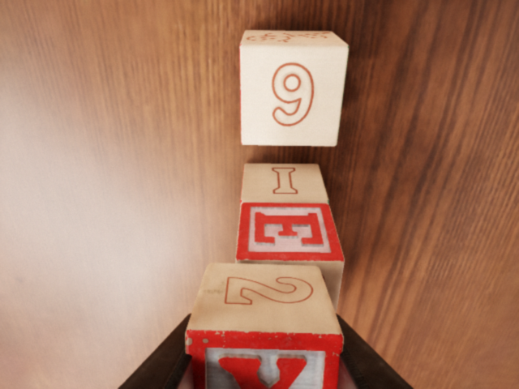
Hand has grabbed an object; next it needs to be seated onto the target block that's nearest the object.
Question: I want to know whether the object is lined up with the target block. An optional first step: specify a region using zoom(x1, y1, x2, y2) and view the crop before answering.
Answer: zoom(140, 109, 420, 389)
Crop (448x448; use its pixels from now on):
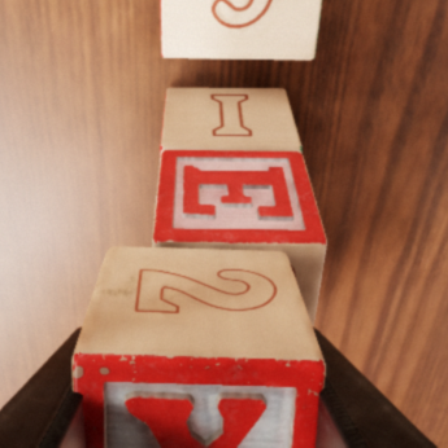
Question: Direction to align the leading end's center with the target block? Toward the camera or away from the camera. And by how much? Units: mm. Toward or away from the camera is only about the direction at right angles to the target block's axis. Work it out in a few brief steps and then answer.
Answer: Leading end at (194,327), target block at (236,307)
Gap along the axis ≈ 4.7 mm
Pushed straight on, it lands at (194,306)
Its miss has a component of 1.6 px toward the camera
Scale that way ≈ 4.02 px/mm
Offset = 1.6 / 4.02 = 0.4 mm
Final answer: 0.4 mm away
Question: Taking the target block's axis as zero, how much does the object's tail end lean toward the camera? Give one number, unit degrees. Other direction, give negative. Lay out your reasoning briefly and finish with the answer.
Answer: Leading end at (194,327)
20 mm back along its center line: (194,407)
If it were straight, that would be at (193,436)
The difference has a component of 24.4 px toward the camera
At about 4.41 px/mm, that's 24.4 / 4.41 = 5.5 mm
Its tail end leans asin(5.5 / 20) = 16° that way, so its leading end points away from the camera
Final answer: 16
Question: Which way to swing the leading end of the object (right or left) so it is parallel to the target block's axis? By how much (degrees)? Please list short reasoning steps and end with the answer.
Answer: Leading end at (194,327)
20 mm back along its center line: (194,407)
If it were straight, that would be at (193,436)
The difference has a component of 3.0 px right
At about 7.1 px/mm, that's 3.0 / 7.1 = 0.4 mm
Its tail end leans asin(0.4 / 20) = 1° that way, so its leading end points left
Final answer: 1° right
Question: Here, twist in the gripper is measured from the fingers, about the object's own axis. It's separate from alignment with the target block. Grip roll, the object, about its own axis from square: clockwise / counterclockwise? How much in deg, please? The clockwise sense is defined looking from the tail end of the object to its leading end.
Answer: 1° clockwise
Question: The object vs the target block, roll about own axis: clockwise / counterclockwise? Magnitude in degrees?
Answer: 1° clockwise
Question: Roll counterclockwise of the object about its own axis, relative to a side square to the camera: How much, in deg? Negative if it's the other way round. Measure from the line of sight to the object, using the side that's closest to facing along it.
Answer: -2
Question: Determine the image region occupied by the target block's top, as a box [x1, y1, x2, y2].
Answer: [151, 240, 329, 365]
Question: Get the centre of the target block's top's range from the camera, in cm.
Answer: 11.1 cm
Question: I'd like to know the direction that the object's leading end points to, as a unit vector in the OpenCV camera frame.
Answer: [0.00, -0.25, 0.97]
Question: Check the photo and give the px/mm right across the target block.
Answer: 5.6
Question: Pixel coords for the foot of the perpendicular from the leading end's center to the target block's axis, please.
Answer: (237,328)
